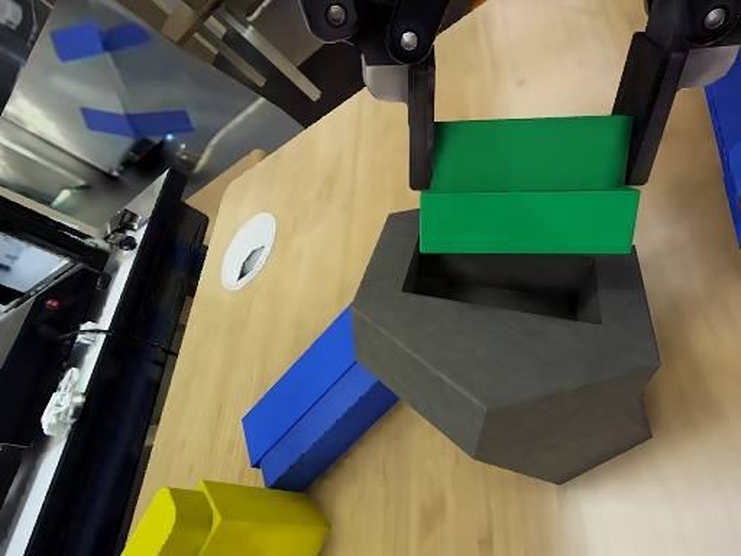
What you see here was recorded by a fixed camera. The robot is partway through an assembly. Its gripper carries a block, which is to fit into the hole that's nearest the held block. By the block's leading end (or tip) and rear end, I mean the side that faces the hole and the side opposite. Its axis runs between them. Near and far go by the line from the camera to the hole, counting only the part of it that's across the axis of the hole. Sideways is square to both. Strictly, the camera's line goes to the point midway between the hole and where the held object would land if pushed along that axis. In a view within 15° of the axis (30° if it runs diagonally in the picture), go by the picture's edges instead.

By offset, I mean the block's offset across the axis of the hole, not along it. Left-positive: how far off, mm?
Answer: -2.1 mm
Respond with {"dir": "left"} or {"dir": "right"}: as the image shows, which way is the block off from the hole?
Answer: {"dir": "right"}
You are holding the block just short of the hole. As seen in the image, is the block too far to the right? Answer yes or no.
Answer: Yes
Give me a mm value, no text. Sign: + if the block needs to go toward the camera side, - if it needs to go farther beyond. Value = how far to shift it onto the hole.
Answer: 3.0
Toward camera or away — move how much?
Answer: 3.0 mm toward the camera.
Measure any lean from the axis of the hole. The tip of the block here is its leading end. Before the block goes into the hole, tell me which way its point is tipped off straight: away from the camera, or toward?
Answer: Toward
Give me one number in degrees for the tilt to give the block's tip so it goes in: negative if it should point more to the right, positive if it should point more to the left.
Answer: +8°
